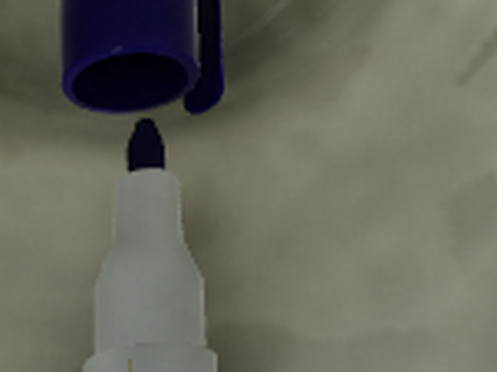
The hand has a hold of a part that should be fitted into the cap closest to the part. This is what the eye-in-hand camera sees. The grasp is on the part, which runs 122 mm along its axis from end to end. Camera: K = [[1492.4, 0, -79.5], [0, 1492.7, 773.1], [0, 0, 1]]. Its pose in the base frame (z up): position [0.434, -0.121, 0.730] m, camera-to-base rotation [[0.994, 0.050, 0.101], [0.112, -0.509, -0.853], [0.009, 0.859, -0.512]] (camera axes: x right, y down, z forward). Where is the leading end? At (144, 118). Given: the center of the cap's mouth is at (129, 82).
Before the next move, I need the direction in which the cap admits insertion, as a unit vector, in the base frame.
[-0.07, 0.48, -0.87]
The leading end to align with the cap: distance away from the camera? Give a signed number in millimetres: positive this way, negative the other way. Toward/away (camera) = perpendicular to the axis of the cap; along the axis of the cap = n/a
-2
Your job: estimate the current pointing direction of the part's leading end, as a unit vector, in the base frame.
[-0.06, 0.48, -0.87]
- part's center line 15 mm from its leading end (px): (147, 246)
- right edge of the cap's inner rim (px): (188, 76)
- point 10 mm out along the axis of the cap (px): (131, 169)
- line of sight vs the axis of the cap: 64°
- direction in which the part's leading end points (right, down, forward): [-0.02, -1.00, 0.03]
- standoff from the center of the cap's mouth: 3 mm
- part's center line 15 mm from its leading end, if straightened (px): (148, 246)
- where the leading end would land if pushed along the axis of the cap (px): (144, 90)
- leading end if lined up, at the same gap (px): (130, 110)
